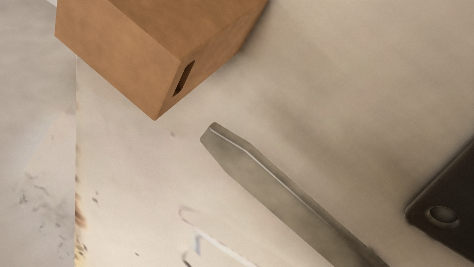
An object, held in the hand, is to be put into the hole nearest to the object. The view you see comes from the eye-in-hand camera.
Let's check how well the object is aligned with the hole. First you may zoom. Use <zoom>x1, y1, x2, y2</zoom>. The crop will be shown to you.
<zoom>100, 27, 340, 267</zoom>
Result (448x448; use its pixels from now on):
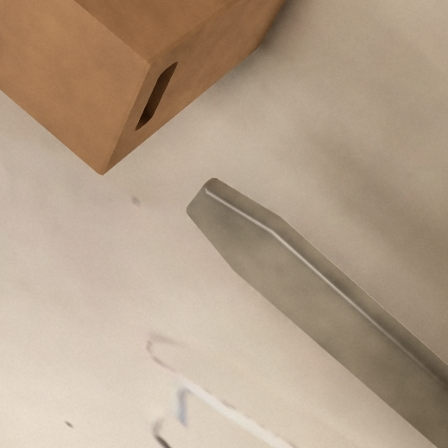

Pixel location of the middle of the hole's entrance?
(155, 97)

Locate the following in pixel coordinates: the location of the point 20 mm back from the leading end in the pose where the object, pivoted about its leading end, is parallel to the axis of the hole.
(310, 289)

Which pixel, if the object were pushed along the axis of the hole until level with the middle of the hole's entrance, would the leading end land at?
(130, 135)

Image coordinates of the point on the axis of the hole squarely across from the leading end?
(225, 156)

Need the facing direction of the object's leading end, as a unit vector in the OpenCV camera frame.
[-0.75, -0.66, 0.00]

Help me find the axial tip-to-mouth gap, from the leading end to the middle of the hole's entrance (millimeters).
12.2

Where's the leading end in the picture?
(197, 192)

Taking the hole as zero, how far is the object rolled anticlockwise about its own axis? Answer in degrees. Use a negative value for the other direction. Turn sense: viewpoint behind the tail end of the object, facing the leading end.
-4

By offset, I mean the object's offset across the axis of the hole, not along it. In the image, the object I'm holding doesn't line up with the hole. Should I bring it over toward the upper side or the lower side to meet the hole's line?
upper

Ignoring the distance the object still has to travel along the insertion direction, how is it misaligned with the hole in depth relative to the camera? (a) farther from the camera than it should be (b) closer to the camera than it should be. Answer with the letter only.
a

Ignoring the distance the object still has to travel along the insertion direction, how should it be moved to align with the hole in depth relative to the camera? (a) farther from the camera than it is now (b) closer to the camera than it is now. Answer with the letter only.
b

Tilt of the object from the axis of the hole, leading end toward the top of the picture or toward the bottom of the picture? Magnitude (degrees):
1° up

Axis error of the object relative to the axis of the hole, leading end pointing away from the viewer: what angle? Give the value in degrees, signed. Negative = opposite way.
-4

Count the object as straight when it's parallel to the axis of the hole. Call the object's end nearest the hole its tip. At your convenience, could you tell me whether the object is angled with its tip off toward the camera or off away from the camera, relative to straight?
Toward

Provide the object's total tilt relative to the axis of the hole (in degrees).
4
